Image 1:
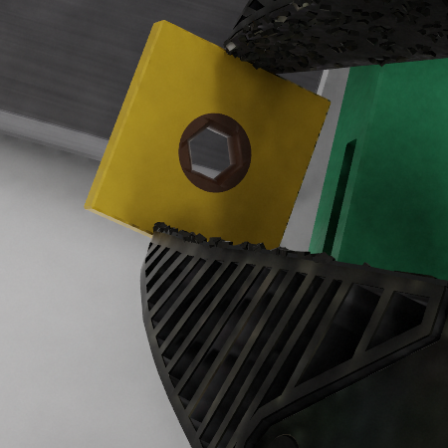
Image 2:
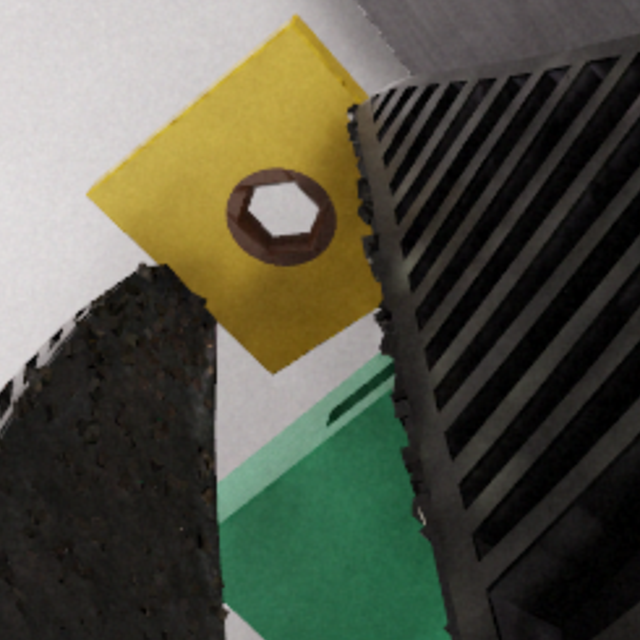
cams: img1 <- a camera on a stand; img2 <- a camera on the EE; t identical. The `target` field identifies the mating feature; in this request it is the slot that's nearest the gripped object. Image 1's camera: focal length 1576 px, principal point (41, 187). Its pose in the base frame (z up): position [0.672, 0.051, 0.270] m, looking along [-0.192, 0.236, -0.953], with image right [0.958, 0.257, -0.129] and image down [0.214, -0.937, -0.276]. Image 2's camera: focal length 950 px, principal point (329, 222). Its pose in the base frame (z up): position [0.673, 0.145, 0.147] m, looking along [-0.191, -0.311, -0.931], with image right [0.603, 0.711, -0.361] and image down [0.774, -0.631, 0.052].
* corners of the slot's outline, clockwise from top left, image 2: (330, 411), (515, 263), (517, 276), (325, 428)
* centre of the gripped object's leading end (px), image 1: (294, 192)
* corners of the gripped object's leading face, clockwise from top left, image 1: (321, 103), (332, 101), (266, 285), (255, 284)
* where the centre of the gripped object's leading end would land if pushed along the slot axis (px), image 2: (430, 362)
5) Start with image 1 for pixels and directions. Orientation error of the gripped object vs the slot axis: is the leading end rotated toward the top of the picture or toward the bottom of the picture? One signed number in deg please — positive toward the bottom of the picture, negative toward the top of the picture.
7
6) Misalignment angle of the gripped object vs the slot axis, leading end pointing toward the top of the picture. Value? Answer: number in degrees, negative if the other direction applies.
-7
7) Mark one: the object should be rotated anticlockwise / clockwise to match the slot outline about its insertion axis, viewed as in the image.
anticlockwise
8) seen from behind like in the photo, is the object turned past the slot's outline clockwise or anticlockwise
clockwise
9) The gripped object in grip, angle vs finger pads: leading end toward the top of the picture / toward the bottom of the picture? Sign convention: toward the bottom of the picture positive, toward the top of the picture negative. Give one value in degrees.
0
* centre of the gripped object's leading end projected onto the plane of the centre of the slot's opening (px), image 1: (351, 210)
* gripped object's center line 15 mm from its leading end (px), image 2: (276, 203)
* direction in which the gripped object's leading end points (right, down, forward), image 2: [0.65, 0.69, 0.31]
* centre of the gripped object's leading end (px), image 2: (372, 304)
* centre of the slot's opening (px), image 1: (331, 232)
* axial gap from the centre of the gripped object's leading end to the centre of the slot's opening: 0.0088 m
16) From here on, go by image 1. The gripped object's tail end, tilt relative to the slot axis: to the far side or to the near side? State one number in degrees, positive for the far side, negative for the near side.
-8
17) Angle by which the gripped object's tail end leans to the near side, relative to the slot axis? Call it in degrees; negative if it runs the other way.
8
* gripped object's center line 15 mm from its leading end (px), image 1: (203, 150)
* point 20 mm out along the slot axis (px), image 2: (294, 221)
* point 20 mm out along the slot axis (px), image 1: (203, 191)
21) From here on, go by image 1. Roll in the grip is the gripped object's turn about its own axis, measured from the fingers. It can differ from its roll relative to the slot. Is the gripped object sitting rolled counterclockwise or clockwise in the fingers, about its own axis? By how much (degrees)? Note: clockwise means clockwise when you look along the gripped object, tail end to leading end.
1° clockwise
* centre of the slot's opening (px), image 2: (418, 347)
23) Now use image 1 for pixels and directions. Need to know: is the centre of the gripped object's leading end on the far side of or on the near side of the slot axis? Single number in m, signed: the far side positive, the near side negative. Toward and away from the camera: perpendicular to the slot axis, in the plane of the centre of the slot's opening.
-0.0057
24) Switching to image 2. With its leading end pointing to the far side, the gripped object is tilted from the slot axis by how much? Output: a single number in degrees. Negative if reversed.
10
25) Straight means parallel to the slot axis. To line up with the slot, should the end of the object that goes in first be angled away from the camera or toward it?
toward
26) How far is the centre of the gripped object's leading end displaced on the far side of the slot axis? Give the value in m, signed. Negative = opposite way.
-0.0068
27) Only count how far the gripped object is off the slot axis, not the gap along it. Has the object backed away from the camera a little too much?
No
